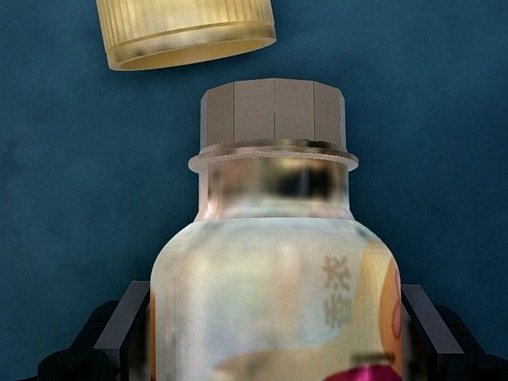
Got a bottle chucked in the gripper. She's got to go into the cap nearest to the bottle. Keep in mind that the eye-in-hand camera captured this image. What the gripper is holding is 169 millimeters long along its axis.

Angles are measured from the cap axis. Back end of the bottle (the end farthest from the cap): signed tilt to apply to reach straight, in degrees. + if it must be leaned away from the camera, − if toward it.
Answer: 15°
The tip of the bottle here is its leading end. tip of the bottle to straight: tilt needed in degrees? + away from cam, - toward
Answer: -15°
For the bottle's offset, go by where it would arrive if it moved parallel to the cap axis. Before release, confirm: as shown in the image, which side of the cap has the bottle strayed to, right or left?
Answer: Right
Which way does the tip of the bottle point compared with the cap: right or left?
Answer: Right
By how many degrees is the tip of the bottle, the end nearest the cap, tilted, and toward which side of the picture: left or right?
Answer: 10° to the right
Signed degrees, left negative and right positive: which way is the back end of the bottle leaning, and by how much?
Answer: -10°
